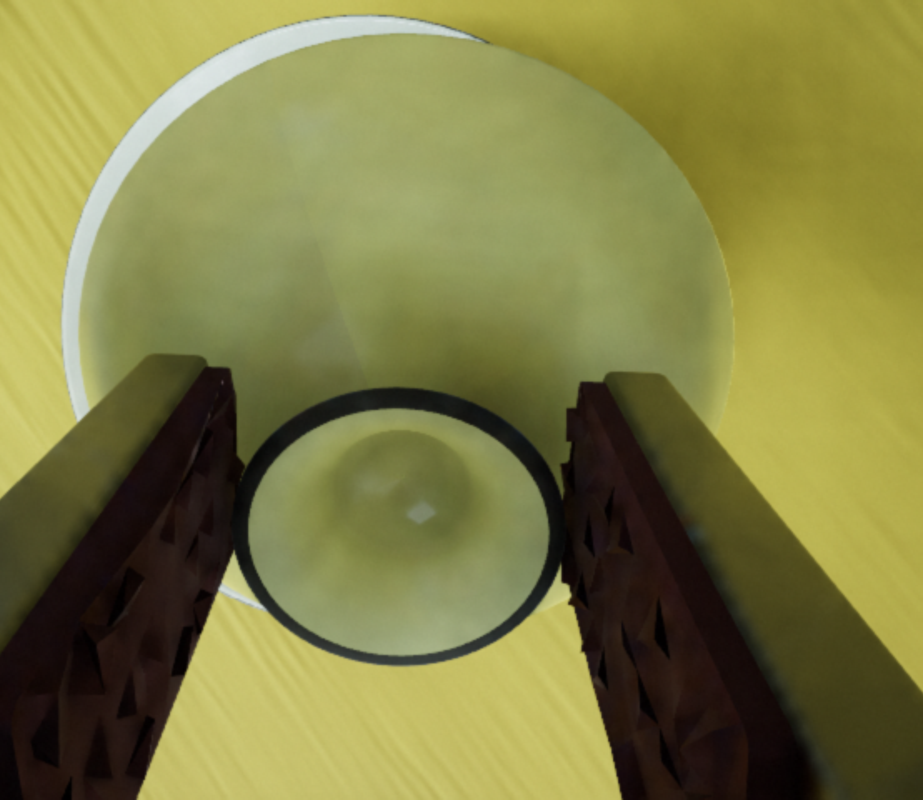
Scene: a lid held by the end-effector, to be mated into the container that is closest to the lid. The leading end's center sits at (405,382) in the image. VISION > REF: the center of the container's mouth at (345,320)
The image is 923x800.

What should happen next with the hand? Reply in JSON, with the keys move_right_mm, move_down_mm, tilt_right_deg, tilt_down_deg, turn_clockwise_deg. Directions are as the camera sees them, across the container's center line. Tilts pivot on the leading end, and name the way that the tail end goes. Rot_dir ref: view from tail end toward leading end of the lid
{"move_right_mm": -12.5, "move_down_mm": -9.8, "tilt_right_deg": -6, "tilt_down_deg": -27, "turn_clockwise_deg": 0}
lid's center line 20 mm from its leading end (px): (401,472)
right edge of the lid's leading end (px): (728,366)
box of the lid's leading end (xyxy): [83, 32, 729, 628]
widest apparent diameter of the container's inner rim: 586 px
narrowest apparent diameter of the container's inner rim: 565 px
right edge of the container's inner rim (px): (647,315)
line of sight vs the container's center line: 13.9°
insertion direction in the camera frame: [0.14, 0.00, 0.99]
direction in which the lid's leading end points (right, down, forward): [0.01, -0.45, 0.90]
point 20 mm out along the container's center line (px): (309,304)

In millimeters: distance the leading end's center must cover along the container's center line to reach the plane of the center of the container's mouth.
Unclear from nearly end-on: roughly 15 to 28 mm. A look from the side would settle it.
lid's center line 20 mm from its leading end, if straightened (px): (374,377)
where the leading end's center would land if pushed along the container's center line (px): (429,386)
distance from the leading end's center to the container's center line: 15.8 mm
